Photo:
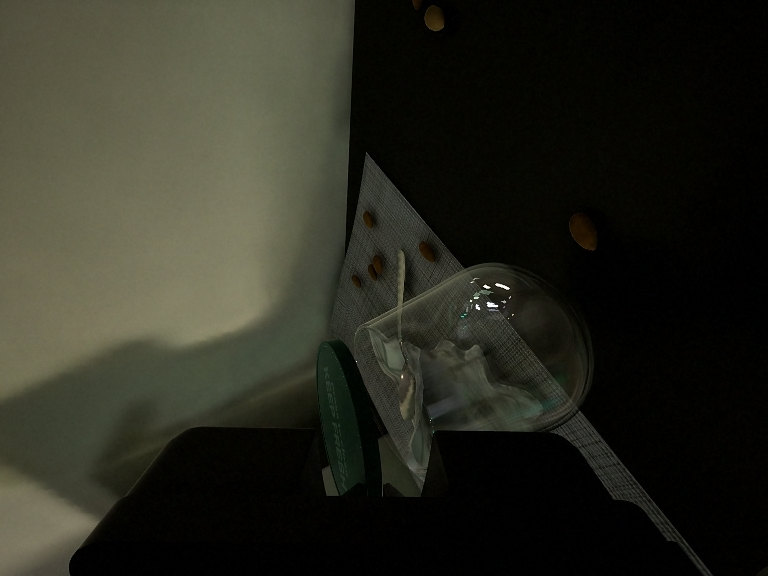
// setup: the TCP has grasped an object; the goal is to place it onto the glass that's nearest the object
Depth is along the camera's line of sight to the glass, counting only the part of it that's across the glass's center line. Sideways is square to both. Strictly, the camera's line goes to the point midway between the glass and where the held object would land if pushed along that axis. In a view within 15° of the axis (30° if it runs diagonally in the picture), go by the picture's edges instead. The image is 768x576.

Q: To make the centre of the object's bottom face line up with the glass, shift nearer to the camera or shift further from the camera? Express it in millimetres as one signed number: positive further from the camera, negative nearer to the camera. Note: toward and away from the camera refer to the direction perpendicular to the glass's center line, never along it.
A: -31.4
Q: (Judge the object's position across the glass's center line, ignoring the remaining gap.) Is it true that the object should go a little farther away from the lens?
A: No
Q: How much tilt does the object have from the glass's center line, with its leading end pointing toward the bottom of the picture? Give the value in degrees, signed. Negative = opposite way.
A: +11
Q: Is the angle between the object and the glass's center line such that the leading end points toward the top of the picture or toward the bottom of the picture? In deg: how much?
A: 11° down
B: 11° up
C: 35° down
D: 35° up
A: A
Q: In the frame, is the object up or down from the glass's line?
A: It's down from the line in the frame.
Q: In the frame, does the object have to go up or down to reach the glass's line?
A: It has to go up in the frame.
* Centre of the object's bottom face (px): (348,423)
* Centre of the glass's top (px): (387,397)
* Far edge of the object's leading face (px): (333,430)
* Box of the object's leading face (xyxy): [327, 338, 382, 520]
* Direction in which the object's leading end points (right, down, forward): [0.92, -0.11, 0.39]
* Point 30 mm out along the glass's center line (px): (326,427)
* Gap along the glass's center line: 13.6 mm
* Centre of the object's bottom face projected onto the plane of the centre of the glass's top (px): (371,411)
